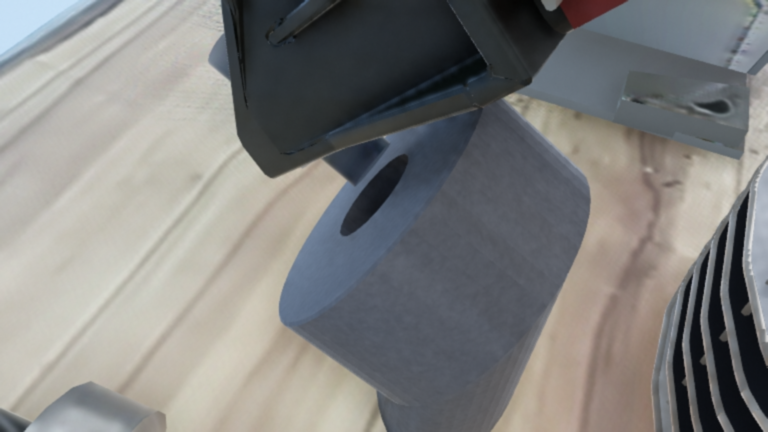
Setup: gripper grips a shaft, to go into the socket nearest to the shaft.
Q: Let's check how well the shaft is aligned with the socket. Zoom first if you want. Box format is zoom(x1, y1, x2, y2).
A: zoom(270, 90, 480, 300)
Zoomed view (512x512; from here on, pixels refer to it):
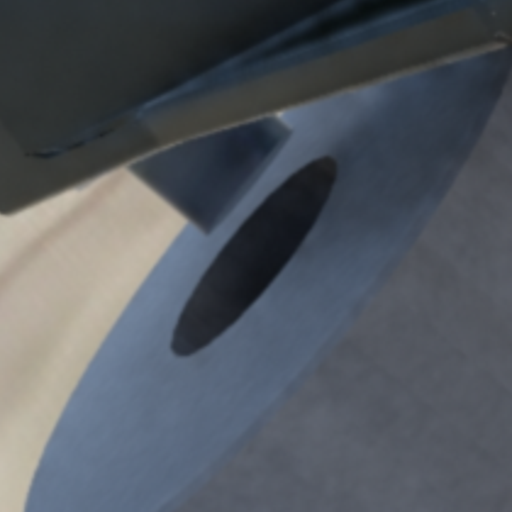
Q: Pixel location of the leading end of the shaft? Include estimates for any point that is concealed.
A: [250, 182]
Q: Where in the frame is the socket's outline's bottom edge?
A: [171, 354]
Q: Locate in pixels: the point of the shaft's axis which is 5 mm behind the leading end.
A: [208, 148]
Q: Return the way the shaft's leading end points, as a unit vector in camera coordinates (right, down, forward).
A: [0.77, 0.64, 0.00]
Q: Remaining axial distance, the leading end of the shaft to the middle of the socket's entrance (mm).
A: 4.5 mm
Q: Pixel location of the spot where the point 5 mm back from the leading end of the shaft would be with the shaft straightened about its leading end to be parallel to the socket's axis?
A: [209, 149]
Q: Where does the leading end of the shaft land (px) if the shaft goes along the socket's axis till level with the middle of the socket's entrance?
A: [285, 212]
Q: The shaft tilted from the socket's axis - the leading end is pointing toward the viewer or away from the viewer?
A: toward
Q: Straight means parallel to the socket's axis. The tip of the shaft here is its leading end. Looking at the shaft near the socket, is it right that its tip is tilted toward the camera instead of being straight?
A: Yes
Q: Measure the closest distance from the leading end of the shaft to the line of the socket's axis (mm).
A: 5.1 mm
